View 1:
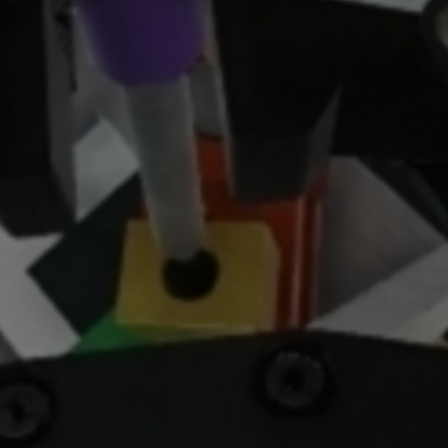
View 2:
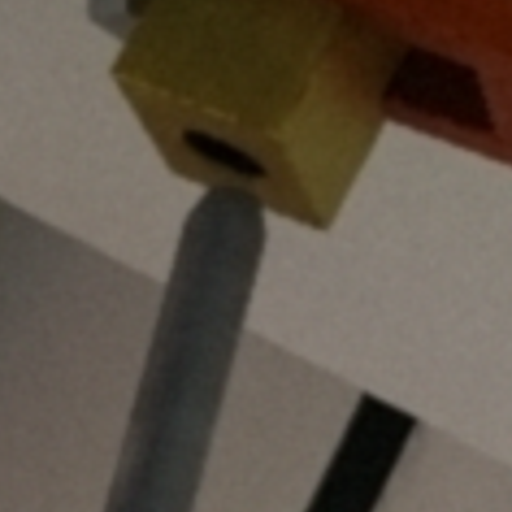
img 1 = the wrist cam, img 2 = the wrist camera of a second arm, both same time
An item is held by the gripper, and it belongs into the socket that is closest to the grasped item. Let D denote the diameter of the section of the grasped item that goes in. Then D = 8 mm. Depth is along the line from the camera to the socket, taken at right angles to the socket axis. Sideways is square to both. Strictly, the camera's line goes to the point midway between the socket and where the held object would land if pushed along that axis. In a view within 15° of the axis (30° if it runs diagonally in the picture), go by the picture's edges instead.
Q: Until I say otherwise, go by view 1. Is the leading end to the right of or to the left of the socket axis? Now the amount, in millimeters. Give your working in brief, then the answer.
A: Leading end at x=181, y=246, socket at x=190, y=272
Gap along the axis ≈ 3.5 mm
Pushed straight in, it lands at x=186, y=252
Its miss has a component of 3.0 px to the left
Scale that way ≈ 5.9 px/mm
Offset = 3.0 / 5.9 = 0.5 mm
Final answer: left, 0.5 mm
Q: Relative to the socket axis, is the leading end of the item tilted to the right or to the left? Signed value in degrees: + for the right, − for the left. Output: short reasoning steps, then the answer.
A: Leading end at x=181, y=246
50 mm back along its center line: x=148, y=51
If it were straight, that would be at x=73, y=108
The difference has a component of 71.4 px to the right
At about 8.55 px/mm, that's 71.4 / 8.55 = 8.4 mm
Its tail end leans asin(8.4 / 50) = 10° that way, so its leading end points to the left
Final answer: -10
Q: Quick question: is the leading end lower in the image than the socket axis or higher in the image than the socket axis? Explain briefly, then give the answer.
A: Leading end at x=181, y=246, socket at x=190, y=272
Gap along the axis ≈ 3.5 mm
Pushed straight in, it lands at x=186, y=252
Its miss has a component of 20.1 px toward the top of the picture
Scale that way ≈ 5.76 px/mm
Offset = 20.1 / 5.76 = 3.5 mm
Final answer: higher
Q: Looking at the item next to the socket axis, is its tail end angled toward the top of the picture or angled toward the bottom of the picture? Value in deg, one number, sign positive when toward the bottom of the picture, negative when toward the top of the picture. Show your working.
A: Leading end at x=181, y=246
50 mm back along its center line: x=148, y=51
If it were straight, that would be at x=73, y=108
The difference has a component of 51.8 px toward the top of the picture
At about 7.92 px/mm, that's 51.8 / 7.92 = 6.5 mm
Its tail end leans asin(6.5 / 50) = 7° that way, so its leading end points toward the bottom of the picture
Final answer: -7
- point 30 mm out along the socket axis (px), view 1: x=138, y=210
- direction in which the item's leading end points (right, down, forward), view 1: [0.10, 0.43, 0.89]
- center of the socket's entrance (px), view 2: x=222, y=155
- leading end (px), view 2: x=236, y=192
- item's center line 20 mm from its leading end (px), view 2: x=186, y=374
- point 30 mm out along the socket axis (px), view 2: x=88, y=405
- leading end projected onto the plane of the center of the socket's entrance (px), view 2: x=251, y=163
